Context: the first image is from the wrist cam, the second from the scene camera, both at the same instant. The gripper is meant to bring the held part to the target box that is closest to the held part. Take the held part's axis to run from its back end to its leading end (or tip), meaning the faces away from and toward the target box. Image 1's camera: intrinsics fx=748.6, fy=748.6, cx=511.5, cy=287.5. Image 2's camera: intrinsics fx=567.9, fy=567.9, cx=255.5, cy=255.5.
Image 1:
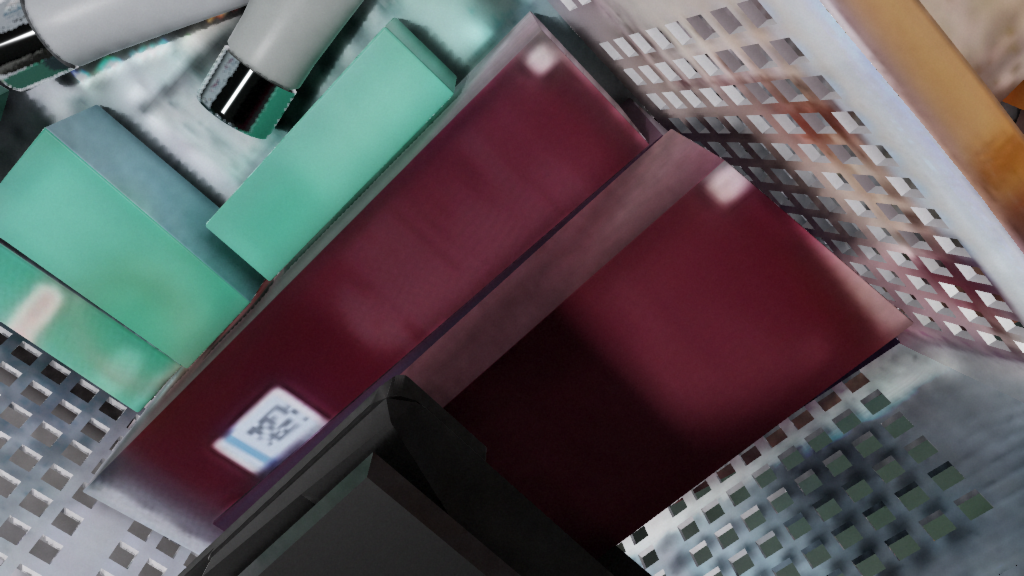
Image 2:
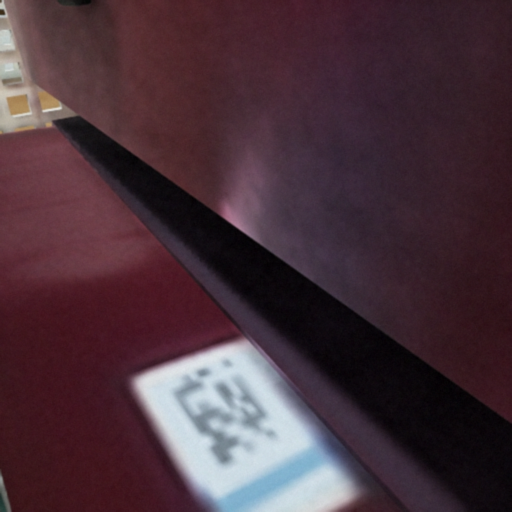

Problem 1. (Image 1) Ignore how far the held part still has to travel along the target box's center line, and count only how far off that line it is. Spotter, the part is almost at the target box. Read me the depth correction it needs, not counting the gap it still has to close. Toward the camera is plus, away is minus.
-5 mm
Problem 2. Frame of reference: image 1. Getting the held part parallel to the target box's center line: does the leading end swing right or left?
left
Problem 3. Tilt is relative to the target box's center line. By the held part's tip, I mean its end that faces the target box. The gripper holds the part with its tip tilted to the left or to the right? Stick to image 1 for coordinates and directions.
The tip is tilted to the right.
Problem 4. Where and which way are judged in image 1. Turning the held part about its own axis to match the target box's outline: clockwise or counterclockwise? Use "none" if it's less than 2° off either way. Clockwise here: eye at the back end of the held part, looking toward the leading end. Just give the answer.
none
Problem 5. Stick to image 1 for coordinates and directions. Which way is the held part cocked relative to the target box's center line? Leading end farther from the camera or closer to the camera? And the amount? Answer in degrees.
7° farther
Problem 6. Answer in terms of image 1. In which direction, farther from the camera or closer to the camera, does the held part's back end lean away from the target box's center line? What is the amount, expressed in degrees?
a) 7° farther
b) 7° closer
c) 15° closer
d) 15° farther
b
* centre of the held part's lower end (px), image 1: (475, 424)
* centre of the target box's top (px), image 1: (477, 396)
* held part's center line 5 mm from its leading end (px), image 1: (475, 432)
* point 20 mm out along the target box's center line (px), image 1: (477, 431)
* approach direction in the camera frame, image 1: [-0.03, -0.43, 0.90]
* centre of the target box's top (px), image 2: (254, 206)
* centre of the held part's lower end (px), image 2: (232, 114)
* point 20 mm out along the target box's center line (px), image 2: (254, 130)
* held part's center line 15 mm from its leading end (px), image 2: (222, 49)
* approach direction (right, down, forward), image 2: [-0.01, 0.87, 0.50]
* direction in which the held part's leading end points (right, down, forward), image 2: [0.12, 0.85, 0.51]
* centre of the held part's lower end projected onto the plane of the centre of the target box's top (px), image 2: (233, 204)
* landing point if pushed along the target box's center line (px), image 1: (476, 382)
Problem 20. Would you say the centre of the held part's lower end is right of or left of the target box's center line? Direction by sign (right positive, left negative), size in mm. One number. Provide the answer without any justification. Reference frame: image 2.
-5
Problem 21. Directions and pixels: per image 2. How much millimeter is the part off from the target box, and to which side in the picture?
5 mm to the left
